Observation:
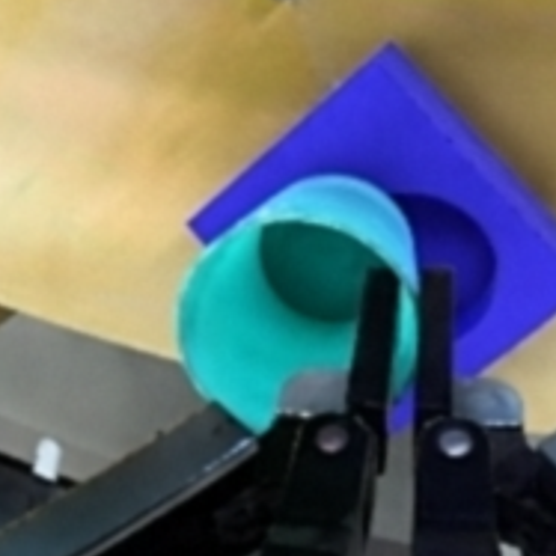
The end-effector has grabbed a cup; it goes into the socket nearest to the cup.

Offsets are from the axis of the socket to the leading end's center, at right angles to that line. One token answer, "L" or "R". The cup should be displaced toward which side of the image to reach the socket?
R
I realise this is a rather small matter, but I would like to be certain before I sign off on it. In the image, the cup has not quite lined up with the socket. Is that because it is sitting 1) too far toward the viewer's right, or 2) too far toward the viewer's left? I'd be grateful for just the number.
2
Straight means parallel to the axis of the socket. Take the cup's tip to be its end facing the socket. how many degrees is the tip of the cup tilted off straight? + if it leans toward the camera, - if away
-7.0°
